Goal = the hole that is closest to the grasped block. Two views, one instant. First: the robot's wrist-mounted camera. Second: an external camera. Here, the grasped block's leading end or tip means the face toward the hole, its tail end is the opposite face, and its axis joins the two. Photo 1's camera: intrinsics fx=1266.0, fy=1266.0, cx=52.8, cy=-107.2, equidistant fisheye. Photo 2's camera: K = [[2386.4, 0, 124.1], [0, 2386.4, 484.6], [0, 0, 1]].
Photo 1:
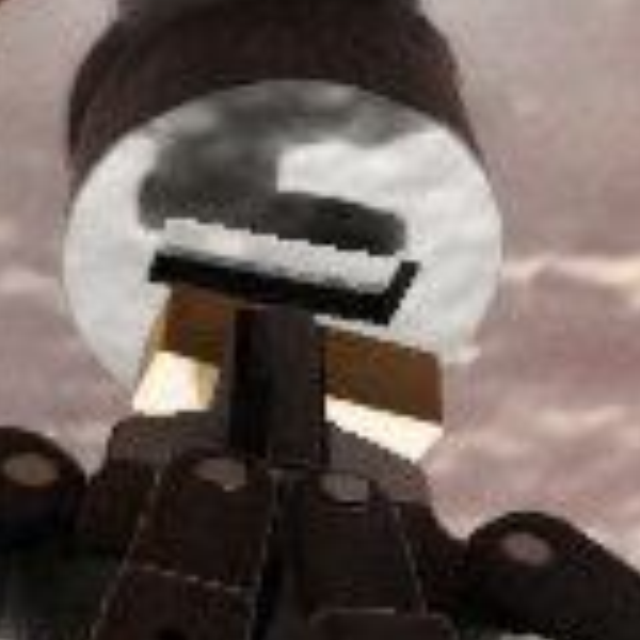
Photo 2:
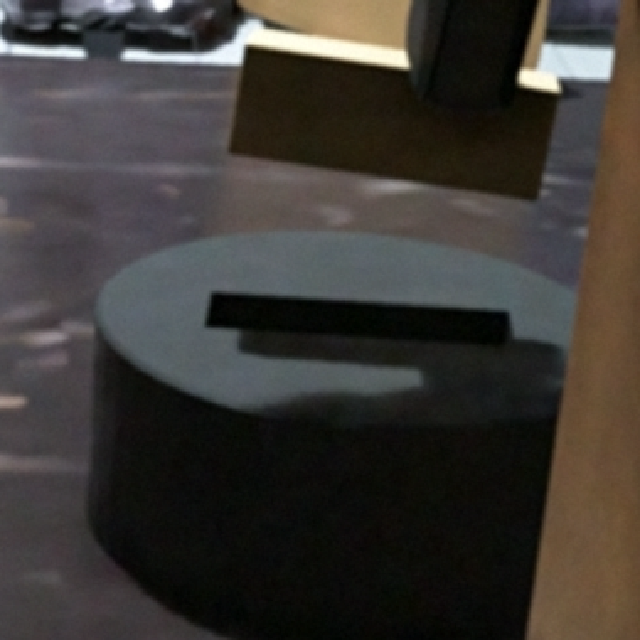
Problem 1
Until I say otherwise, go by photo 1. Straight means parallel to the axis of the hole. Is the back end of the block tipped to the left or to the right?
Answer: left

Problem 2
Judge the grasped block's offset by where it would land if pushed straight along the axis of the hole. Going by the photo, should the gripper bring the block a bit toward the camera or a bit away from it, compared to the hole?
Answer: A bit away from the camera, 3.7 mm.

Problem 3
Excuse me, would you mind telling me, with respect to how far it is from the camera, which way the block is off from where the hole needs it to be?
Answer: Too near the camera

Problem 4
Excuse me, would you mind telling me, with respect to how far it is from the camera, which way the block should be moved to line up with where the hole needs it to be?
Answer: Farther from the camera

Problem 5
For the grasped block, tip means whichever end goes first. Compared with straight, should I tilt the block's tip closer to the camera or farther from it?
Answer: Farther from the camera.

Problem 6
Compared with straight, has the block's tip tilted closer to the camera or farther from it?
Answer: Closer to the camera.

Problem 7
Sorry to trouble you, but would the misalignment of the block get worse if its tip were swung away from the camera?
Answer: No

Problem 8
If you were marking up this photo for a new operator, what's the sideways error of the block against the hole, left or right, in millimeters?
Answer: Right, 0.6 mm

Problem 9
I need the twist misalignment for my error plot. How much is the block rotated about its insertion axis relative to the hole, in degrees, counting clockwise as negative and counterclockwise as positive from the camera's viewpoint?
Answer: -3°
